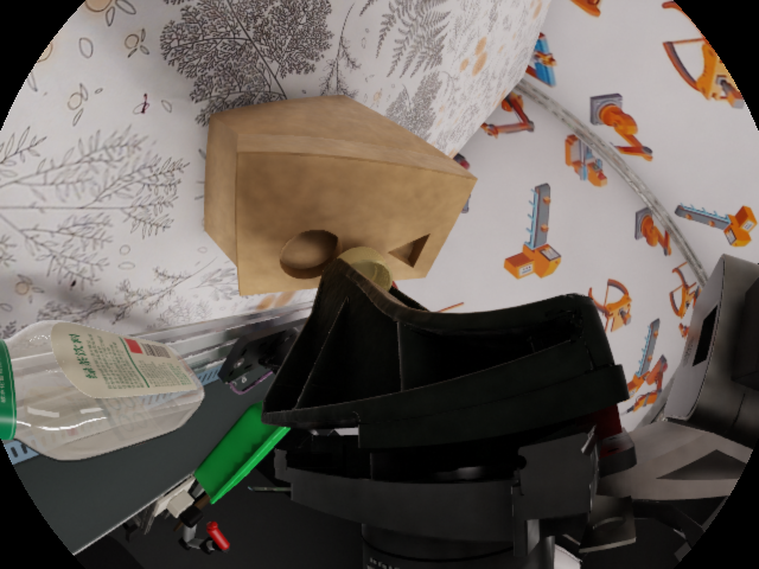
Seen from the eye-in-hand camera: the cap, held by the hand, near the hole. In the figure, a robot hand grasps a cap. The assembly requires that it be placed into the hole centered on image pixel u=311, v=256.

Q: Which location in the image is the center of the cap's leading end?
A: [357, 269]
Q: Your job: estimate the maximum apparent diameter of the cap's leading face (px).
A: 55
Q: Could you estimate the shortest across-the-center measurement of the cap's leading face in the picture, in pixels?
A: 43
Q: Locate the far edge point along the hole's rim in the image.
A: [321, 275]
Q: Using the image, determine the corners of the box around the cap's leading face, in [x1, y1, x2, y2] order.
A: [330, 245, 383, 291]
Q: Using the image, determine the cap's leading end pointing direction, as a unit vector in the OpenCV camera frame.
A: [-0.32, -0.60, 0.73]
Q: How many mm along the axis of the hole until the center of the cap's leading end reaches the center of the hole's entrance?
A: 4.9 mm
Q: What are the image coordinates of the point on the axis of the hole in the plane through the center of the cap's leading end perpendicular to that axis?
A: [313, 262]
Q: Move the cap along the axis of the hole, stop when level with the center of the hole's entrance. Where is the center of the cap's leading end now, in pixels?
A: [354, 263]
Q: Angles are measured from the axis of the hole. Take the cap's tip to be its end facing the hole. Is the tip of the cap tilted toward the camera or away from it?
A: away
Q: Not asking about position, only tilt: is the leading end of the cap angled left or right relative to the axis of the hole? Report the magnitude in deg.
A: 2° right
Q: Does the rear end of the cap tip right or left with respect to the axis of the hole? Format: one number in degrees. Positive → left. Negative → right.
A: 2
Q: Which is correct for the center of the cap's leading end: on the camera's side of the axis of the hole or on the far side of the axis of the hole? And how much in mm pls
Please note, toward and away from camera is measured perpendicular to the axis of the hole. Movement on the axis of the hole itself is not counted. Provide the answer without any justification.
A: 17.8 mm to the far side
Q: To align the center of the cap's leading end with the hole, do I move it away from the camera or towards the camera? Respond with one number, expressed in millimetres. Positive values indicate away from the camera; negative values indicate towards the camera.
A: -17.8
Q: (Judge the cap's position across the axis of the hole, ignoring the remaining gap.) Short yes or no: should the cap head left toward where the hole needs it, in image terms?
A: Yes
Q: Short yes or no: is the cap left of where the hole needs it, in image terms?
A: No
